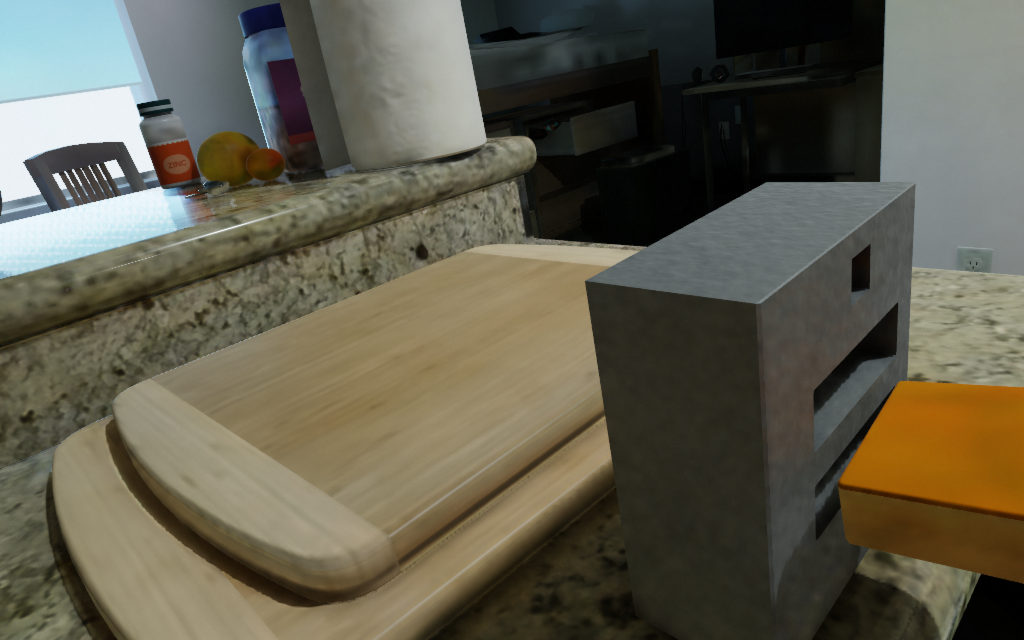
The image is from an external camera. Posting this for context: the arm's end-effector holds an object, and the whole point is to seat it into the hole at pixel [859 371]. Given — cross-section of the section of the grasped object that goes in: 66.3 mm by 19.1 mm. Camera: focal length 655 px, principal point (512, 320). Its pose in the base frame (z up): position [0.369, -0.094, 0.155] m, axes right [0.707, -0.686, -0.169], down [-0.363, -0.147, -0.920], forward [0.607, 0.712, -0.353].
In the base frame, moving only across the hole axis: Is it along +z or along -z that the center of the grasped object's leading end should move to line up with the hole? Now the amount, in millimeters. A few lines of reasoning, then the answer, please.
Move toward the bottom of the picture ≈ -23.6 mm, along [-0.52, 0.00, -0.85]
Move to the far side ≈ 0.5 mm, along [0.85, 0.00, -0.52]
z: -23.6 × -0.85 + 0.5 × -0.52 = 19.8 mm
Answer: +z, 19.8 mm
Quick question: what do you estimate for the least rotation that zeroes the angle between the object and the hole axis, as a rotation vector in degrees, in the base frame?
[8, 0, -4]
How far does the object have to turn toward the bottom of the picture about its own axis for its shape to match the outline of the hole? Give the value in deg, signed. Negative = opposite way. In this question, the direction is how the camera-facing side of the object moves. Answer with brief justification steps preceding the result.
Across its leading end, its midline runs from (869, 425) to (876, 481)
Matched to the hole, that would run from (868, 425) to (876, 480)
So it's rolled about 2° toward the top of the picture
Answer: +2
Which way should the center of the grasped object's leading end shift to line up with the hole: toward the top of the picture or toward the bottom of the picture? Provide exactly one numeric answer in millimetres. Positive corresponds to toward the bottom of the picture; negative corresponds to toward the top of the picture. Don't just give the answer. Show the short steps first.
Leading end at (872, 453), hole at (859, 371)
Gap along the axis ≈ 8.5 mm
Pushed straight in, it lands at (843, 445)
Its miss has a component of 76.0 px toward the bottom of the picture
Scale that way ≈ 3.23 px/mm
Offset = 76.0 / 3.23 = 23.5 mm
Answer: -23.5
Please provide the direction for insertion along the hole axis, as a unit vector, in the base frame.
[-0.01, 1.00, 0.00]
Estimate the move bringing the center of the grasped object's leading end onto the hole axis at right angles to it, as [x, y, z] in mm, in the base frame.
[12.7, 0.1, 19.8]
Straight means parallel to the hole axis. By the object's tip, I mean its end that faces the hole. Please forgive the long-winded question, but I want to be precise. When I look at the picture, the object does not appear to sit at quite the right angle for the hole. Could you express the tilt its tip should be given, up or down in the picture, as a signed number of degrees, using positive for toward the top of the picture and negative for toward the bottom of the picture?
+9°
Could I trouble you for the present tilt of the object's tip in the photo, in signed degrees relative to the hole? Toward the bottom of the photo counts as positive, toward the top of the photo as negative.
+9°
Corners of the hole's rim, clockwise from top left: (898, 301), (896, 355), (814, 453), (813, 391)
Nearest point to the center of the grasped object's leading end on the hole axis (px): (889, 376)
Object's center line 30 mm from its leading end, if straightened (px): (993, 485)
